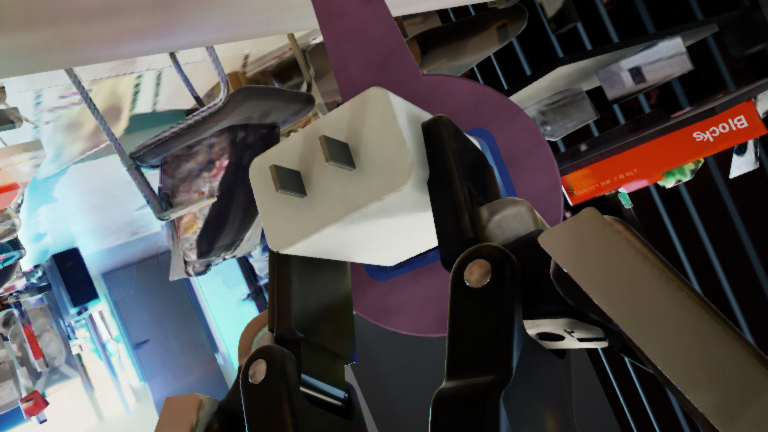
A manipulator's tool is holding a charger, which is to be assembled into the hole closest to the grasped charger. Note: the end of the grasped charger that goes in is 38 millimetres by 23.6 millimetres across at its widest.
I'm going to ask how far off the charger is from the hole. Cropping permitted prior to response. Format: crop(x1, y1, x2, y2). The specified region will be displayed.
crop(140, 0, 550, 410)
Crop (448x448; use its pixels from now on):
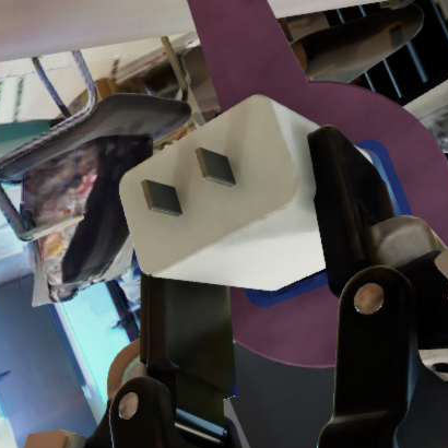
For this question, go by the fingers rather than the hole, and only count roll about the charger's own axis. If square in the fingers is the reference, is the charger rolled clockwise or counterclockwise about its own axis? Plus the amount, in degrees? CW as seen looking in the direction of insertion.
0°
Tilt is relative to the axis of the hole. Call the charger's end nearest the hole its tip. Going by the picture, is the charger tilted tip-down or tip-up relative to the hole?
tip-down
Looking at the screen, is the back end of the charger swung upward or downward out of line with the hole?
upward
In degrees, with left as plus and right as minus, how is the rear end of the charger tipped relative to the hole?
+24°
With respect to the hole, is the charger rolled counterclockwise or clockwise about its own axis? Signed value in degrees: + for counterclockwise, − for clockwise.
1
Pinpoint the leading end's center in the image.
(315, 222)
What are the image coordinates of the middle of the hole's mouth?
(316, 224)
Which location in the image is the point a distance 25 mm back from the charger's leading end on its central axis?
(264, 206)
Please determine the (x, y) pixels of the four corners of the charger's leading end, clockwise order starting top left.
(238, 212), (366, 144), (401, 234), (266, 297)
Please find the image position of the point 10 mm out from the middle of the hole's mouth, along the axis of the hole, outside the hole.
(315, 224)
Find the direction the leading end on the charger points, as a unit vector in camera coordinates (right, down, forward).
[0.50, 0.12, 0.86]
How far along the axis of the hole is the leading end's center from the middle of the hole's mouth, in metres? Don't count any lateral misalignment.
Can't tell exactly from nearly end-on: about 0.0000 to 0.0120 m. A side view would settle it.
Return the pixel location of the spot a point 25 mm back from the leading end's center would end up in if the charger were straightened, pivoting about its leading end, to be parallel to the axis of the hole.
(311, 222)
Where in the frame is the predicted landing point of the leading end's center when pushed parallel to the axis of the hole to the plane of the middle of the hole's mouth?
(316, 222)
